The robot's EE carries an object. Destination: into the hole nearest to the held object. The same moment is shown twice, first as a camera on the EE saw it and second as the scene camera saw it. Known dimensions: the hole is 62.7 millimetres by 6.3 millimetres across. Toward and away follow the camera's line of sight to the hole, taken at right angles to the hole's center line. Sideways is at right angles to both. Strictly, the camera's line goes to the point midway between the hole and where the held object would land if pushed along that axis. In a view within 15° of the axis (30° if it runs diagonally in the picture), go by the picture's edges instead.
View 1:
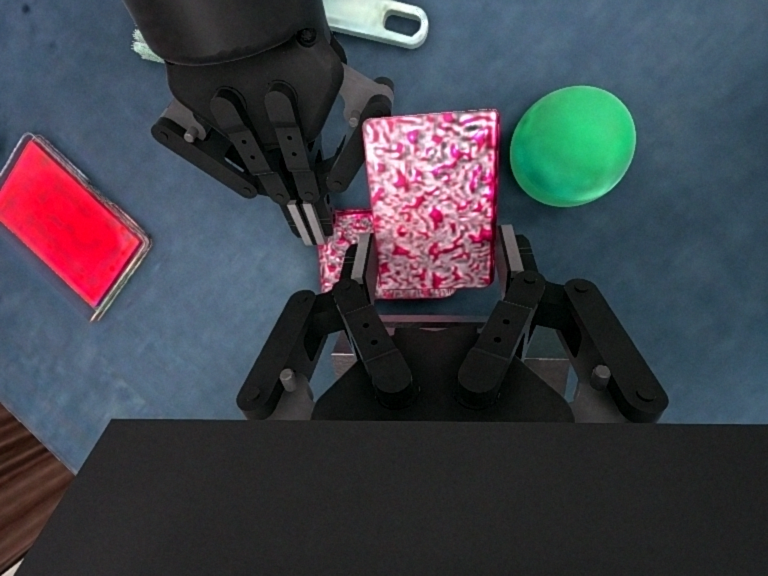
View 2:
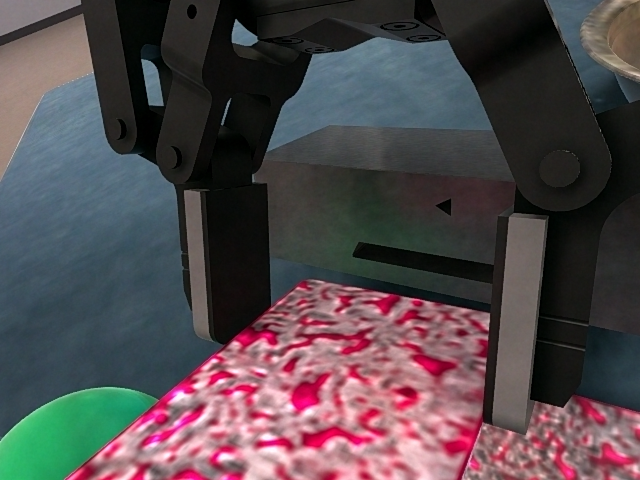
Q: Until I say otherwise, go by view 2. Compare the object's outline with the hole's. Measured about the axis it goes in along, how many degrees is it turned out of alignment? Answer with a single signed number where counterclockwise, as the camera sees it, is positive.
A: +2 degrees

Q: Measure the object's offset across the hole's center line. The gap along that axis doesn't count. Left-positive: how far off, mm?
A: 4.6 mm

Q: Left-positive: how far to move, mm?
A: -4.6 mm

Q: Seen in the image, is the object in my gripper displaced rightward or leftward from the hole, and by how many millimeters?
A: Leftward, 4.6 mm
